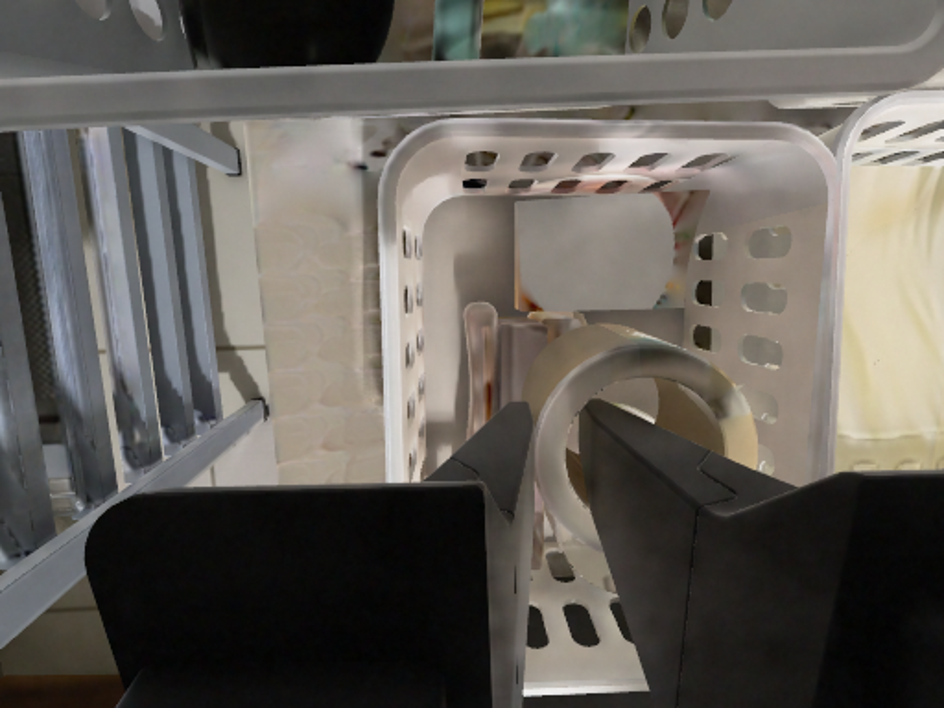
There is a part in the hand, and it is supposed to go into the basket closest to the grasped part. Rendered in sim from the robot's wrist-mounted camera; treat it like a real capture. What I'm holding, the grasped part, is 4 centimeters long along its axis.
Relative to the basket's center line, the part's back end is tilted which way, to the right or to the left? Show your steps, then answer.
Leading end at [601, 403]
10 mm back along its center line: [609, 413]
If it were straight, that would be at [613, 414]
The difference has a component of 3.9 px to the left
At about 4.29 px/mm, that's 3.9 / 4.29 = 0.9 mm
Its back end leans asin(0.9 / 10) = 5° that way, so its leading end points to the right
Final answer: Left
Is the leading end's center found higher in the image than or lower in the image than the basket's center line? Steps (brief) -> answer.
Leading end at [601, 403], basket at [610, 429]
Gap along the axis ≈ 13.1 mm
Pushed straight in, it lands at [587, 392]
Its miss has a component of 37.5 px toward the top of the picture
Scale that way ≈ 3.59 px/mm
Offset = 37.5 / 3.59 = 10.4 mm
Final answer: Higher
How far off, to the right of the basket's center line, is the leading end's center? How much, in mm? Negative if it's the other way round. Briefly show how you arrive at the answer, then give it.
Leading end at [601, 403], basket at [610, 429]
Gap along the axis ≈ 13.1 mm
Pushed straight in, it lands at [587, 392]
Its miss has a component of 24.1 px to the left
Scale that way ≈ 3.63 px/mm
Offset = 24.1 / 3.63 = 6.6 mm
Final answer: -6.6
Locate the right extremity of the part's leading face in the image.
[683, 404]
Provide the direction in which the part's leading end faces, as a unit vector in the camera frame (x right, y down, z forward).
[0.03, -0.14, 0.99]
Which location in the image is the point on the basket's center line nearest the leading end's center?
[626, 444]
